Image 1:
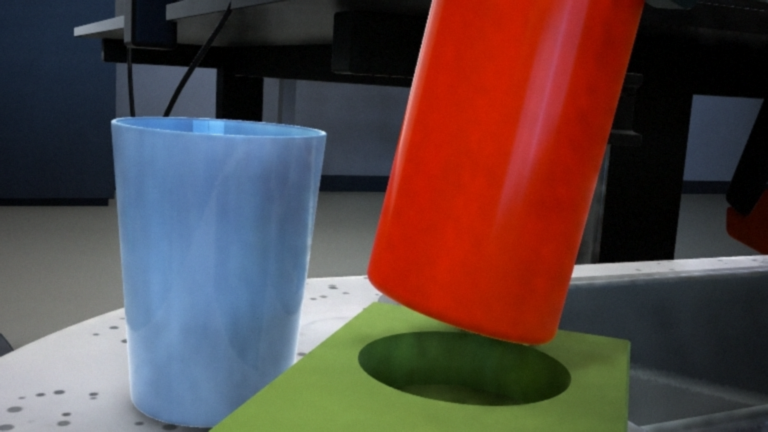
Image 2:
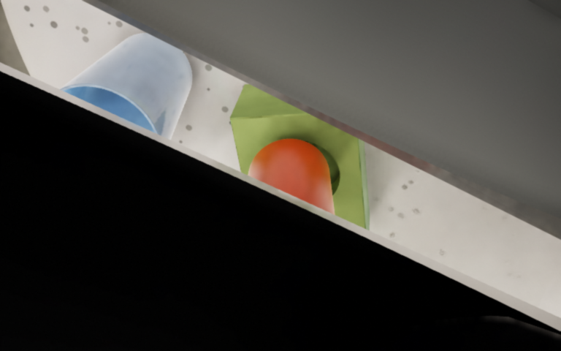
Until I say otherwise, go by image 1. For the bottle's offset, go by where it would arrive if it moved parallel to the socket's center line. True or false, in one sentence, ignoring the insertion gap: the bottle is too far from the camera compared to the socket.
True, it is too far from the camera.
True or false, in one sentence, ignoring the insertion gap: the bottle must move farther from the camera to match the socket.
False, it must not move farther from the camera.
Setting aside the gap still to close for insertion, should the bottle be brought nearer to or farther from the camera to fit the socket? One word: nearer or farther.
nearer
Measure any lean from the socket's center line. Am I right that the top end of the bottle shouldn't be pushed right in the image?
Yes
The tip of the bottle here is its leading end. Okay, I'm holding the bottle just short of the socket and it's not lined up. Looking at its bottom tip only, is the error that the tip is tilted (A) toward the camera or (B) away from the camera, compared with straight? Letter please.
A
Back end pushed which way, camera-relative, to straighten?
Toward the camera.
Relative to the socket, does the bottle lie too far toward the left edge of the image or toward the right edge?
It lies too far toward the left edge.
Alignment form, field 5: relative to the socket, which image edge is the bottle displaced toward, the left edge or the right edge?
Left edge
